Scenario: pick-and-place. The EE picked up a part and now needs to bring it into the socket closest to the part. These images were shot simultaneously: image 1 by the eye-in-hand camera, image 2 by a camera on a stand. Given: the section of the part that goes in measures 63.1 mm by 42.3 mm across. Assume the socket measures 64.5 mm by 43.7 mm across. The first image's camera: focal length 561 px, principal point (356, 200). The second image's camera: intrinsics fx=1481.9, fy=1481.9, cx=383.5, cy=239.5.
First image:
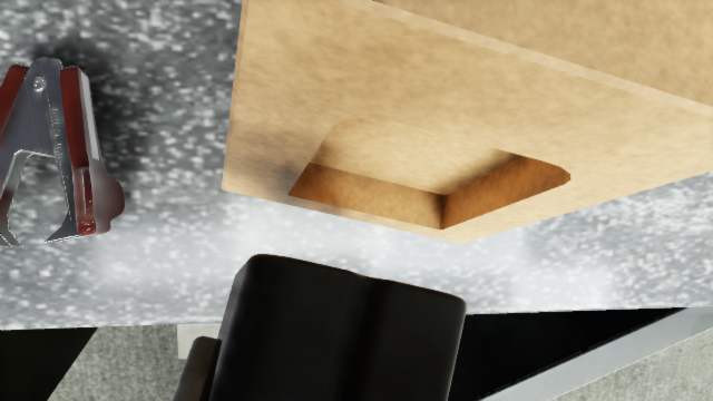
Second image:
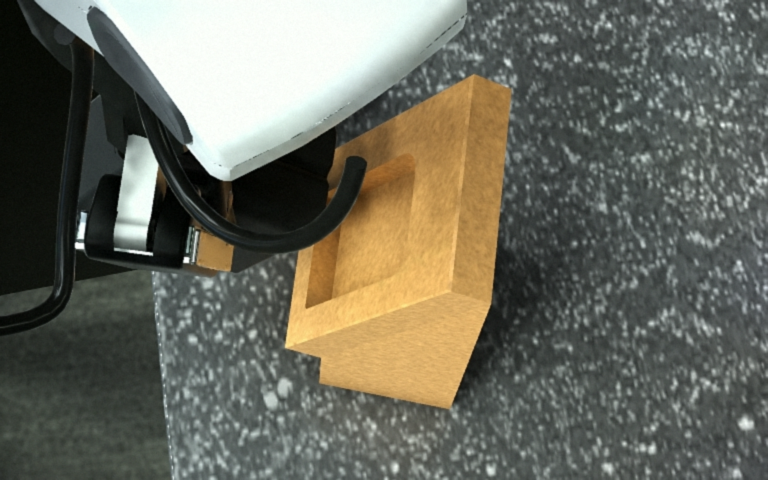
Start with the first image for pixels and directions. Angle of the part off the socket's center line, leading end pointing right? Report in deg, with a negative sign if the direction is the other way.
1

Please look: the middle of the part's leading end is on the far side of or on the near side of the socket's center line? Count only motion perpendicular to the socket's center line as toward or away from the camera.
far side

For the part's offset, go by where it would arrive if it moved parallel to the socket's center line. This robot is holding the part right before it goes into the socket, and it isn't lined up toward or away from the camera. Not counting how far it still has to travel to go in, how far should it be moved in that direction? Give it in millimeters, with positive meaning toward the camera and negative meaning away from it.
+11.4 mm

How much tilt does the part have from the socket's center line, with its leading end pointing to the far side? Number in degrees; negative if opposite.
-1

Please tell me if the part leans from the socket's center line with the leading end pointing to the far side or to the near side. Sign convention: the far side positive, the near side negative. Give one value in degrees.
-1

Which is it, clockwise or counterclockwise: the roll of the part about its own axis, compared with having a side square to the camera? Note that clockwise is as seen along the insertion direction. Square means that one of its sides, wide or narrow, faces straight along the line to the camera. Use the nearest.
clockwise

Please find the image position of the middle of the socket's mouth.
(406, 186)

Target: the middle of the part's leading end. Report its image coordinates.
(334, 281)

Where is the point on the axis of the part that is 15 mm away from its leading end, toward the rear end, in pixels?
(321, 348)

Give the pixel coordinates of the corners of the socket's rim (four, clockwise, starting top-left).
(344, 107), (591, 174), (441, 230), (287, 195)

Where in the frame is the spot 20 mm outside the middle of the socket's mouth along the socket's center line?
(392, 278)

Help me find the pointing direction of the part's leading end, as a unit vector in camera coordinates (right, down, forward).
[0.19, -0.95, 0.23]

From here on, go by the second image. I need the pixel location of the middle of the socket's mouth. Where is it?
(359, 231)

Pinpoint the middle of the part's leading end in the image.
(288, 199)

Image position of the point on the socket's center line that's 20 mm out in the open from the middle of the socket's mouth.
(308, 214)

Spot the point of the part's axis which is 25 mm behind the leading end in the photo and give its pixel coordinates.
(223, 176)

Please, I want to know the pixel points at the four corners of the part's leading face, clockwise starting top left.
(257, 167), (342, 117), (323, 234), (238, 275)

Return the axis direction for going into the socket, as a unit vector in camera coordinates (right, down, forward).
[0.84, 0.27, 0.47]

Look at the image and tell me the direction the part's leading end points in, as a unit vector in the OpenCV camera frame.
[0.84, 0.29, 0.45]

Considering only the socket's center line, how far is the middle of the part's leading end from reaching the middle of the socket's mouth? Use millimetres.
21.4 mm

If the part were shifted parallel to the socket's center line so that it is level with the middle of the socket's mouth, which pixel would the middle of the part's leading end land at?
(341, 216)

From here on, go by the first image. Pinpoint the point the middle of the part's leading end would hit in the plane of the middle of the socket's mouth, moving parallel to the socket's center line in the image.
(351, 191)

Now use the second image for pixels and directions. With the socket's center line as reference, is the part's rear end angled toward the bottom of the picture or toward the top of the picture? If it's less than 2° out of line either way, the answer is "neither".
neither

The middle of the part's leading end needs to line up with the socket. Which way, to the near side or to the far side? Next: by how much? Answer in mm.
near side, 16.4 mm

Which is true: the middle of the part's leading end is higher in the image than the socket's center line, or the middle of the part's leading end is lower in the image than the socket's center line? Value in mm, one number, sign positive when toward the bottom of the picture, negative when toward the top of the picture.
-2.9

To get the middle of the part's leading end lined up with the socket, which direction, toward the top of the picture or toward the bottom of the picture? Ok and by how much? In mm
down, 2.9 mm
